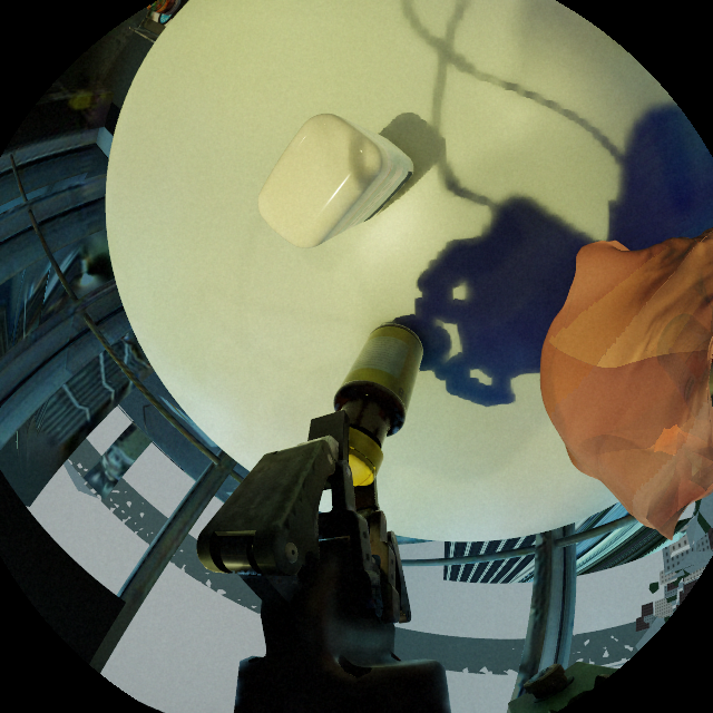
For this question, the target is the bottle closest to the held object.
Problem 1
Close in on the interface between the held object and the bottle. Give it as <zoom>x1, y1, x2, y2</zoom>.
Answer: <zoom>310, 380, 430, 500</zoom>
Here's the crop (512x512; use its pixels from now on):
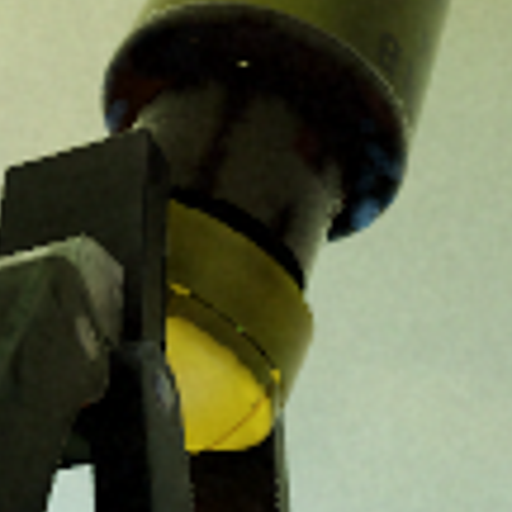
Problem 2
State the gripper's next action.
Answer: Tilt the held object's rear end 5° to the right and 4° nearer to the camera, pivoting on its leading end. Shift the held object 2.0 mm nearer to the camera. Then push it straight on.
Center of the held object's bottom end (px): (184, 285)
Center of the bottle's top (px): (195, 262)
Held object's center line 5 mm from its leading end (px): (168, 313)
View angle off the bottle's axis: 56°
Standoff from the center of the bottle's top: 3.2 mm
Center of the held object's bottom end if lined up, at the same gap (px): (188, 279)
